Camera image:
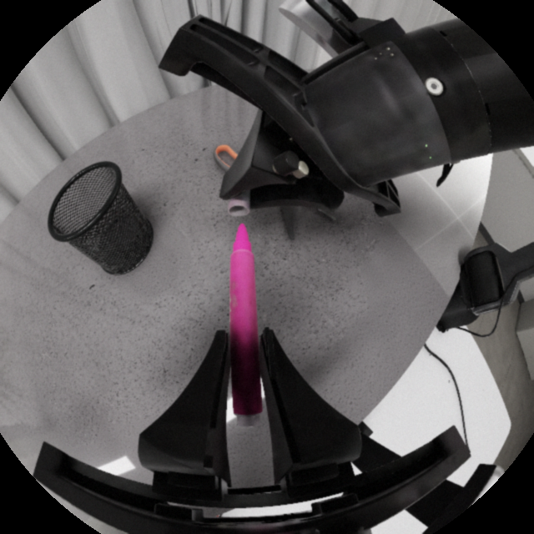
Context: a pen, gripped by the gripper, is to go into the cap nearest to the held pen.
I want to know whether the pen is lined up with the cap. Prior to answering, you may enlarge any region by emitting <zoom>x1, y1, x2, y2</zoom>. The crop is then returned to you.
<zoom>200, 190, 300, 290</zoom>
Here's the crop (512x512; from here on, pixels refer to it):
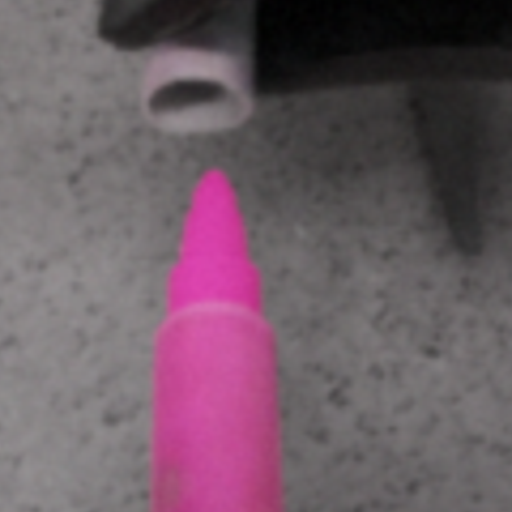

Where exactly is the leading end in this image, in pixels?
(214, 172)

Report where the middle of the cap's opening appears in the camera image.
(194, 106)

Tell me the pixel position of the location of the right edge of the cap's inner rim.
(242, 107)

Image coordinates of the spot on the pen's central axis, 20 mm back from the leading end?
(214, 298)

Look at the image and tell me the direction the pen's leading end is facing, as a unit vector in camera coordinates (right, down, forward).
[-0.06, -0.89, 0.45]

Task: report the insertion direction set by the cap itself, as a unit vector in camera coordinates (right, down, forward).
[-0.03, -0.95, 0.32]

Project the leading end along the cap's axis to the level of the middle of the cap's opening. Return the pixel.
(215, 124)

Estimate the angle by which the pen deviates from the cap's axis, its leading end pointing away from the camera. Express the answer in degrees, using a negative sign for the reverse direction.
9

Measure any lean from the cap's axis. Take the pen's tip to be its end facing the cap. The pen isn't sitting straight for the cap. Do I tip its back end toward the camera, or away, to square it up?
Away

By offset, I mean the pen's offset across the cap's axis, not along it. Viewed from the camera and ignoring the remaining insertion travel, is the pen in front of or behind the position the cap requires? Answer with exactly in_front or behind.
behind

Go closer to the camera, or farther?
Closer.

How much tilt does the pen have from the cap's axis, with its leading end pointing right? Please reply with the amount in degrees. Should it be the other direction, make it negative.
-1
